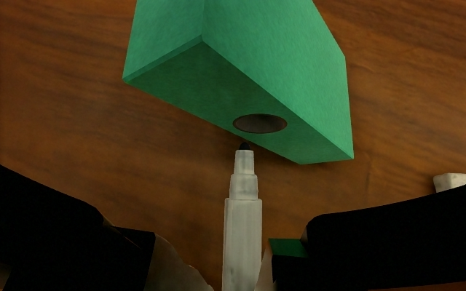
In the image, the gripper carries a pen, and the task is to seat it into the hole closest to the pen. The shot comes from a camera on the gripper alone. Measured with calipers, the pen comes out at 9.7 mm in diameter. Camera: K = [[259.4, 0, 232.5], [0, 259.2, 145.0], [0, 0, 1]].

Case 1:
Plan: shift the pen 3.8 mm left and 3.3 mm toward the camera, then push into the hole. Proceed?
Not yet. That move goes the wrong way. Swing the pen's rear end 8 degrees toward the camera, pivoting on its leading end. Shift the pen 3.8 mm right and 3.3 mm toward the camera. Then push it straight in.
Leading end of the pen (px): [244, 142]
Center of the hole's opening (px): [259, 124]
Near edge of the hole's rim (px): [260, 115]
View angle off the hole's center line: 69 degrees
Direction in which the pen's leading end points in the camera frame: [0.03, -0.99, 0.15]
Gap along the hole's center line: 3.9 mm
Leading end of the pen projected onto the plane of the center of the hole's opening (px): [245, 128]
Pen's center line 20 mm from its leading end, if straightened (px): [242, 219]
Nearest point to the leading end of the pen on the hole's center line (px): [259, 138]
